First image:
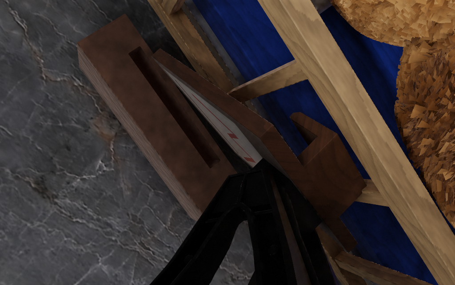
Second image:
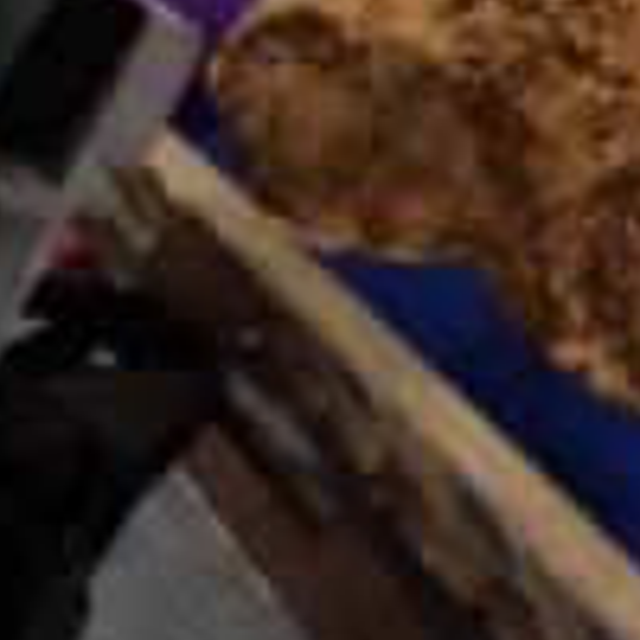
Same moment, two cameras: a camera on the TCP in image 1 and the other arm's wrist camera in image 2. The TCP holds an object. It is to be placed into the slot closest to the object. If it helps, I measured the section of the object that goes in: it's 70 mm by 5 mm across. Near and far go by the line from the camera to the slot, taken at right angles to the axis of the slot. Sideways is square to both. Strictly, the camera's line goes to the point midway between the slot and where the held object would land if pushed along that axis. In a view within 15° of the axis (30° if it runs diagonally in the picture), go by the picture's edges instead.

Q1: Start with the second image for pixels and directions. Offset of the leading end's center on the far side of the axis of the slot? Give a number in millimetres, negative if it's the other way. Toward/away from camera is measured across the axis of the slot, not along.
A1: -5
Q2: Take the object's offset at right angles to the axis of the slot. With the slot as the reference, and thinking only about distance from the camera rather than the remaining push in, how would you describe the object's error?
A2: Closer to the camera than the target
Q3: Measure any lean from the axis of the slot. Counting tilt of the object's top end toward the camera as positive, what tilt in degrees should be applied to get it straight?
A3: -29°
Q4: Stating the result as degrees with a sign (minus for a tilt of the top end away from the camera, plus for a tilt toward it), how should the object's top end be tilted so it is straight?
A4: -29°
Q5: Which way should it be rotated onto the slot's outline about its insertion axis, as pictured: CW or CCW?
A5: CW
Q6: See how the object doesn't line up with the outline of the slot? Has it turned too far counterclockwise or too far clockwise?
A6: counterclockwise
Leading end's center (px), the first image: [202, 106]
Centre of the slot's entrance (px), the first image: [175, 108]
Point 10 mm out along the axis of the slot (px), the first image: [179, 106]
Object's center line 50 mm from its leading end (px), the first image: [260, 153]
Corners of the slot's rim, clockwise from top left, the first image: [128, 53], [139, 45], [220, 160], [210, 168]
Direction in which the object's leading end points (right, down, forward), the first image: [-0.48, -0.41, 0.78]
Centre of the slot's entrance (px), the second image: [263, 462]
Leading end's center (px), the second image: [250, 403]
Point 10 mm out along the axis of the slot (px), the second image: [250, 440]
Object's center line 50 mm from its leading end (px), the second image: [211, 347]
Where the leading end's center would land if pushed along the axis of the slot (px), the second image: [285, 463]
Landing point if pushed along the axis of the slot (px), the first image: [189, 112]
